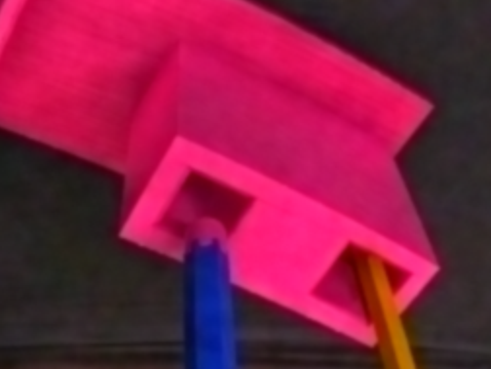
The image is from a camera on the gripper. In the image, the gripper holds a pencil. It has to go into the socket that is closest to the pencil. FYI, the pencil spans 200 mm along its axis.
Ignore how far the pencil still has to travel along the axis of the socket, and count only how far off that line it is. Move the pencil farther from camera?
No

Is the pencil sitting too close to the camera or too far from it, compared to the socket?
Too far

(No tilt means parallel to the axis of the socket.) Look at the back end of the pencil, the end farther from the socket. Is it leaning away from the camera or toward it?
Away

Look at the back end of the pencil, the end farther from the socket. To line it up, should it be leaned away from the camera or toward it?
Toward it

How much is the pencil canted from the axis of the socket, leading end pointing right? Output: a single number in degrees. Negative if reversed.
0

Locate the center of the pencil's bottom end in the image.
(205, 231)

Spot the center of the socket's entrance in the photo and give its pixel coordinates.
(203, 211)

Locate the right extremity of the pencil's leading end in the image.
(225, 230)

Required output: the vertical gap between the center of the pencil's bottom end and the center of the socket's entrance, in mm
7.8 mm

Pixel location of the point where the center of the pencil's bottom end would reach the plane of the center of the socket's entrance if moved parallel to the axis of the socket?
(204, 217)

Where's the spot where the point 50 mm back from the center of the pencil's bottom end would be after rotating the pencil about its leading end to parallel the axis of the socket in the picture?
(210, 344)
